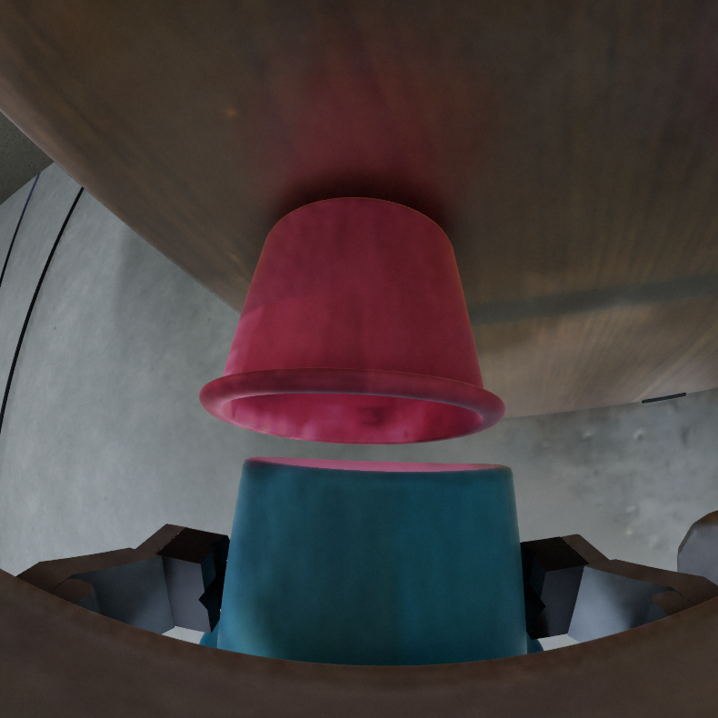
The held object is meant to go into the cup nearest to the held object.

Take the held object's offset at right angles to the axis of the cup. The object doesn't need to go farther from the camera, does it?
Yes, it does.
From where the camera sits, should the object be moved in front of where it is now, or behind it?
behind
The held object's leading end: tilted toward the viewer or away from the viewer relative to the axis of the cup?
Toward
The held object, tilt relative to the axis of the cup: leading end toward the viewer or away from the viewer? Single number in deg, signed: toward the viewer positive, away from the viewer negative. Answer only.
7
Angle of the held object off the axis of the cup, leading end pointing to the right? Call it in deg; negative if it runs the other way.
1
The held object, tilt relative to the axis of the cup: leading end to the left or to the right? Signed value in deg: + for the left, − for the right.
-1
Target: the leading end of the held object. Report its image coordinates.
(377, 464)
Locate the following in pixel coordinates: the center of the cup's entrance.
(351, 426)
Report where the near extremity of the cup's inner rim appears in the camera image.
(346, 394)
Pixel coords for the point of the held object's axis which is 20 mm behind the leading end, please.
(375, 554)
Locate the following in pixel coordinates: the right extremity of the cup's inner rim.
(477, 427)
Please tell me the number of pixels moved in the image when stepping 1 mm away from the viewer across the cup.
0.7
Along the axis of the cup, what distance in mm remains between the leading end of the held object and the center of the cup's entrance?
9.4 mm
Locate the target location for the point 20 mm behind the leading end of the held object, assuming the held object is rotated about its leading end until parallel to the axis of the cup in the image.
(376, 556)
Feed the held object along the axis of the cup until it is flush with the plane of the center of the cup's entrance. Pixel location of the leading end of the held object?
(378, 422)
